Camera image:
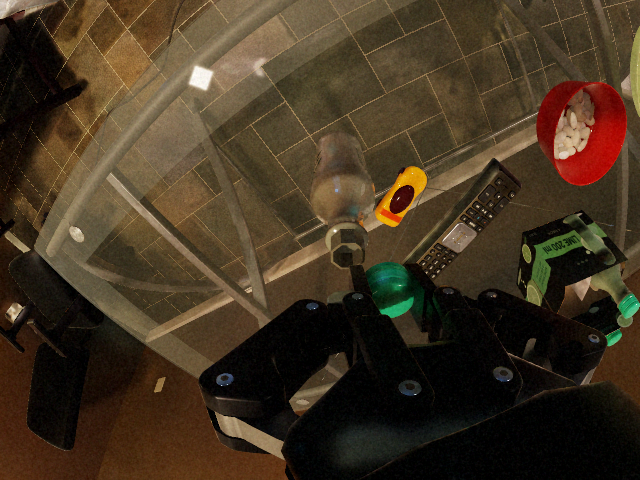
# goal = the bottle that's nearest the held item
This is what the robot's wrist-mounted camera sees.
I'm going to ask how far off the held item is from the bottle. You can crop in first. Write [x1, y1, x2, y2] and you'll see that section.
[280, 170, 440, 330]
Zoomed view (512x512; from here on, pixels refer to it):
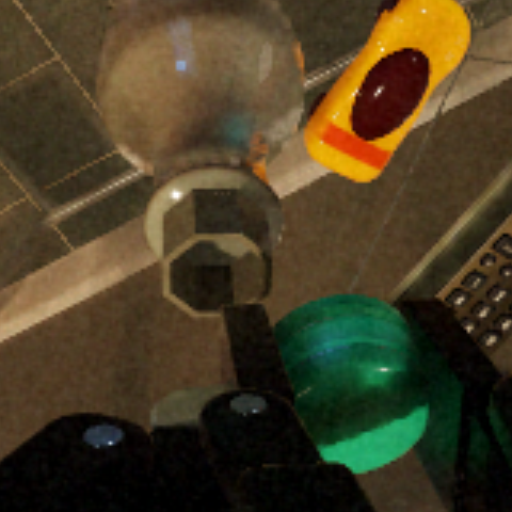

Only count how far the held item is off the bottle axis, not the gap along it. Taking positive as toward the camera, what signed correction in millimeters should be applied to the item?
+4.4 mm

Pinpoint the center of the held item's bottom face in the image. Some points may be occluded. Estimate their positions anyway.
(336, 351)

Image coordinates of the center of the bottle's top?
(217, 277)

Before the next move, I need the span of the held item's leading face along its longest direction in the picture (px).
156 px

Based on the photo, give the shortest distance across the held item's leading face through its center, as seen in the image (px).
110 px

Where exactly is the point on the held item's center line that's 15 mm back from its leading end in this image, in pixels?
(350, 418)

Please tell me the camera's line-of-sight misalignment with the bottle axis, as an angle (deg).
41°

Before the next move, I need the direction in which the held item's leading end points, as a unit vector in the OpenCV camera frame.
[0.01, -0.59, 0.81]

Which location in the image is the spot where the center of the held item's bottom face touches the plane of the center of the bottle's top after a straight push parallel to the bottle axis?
(323, 282)
